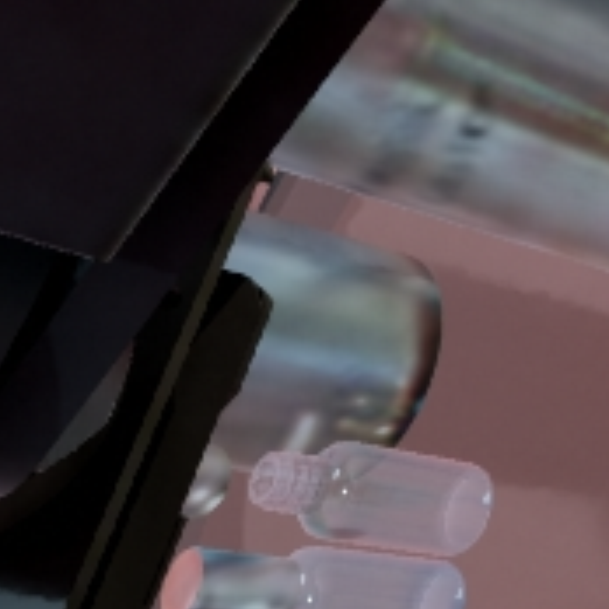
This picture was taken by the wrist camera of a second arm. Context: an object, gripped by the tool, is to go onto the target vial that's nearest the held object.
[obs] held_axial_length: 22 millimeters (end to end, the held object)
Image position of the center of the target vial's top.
(264, 478)

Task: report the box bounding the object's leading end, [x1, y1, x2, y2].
[165, 443, 231, 519]

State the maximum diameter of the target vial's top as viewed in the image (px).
57 px

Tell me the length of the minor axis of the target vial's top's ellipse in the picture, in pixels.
27 px

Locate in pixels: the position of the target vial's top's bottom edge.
(255, 505)

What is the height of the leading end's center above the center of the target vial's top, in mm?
16.9 mm

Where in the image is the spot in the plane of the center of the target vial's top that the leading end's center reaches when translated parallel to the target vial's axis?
(274, 492)

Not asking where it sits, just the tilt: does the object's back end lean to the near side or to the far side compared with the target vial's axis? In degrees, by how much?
near side, 20°

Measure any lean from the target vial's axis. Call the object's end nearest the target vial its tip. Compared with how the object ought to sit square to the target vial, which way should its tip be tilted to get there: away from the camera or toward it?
Toward it

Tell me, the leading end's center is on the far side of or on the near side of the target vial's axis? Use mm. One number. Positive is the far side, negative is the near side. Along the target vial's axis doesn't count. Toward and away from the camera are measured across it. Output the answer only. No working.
-6.4

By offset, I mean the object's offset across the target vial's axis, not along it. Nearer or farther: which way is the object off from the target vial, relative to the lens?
Nearer

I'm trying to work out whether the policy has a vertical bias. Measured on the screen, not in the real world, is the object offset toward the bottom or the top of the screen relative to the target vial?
Bottom

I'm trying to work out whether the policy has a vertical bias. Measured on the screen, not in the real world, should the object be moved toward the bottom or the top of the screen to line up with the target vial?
Top
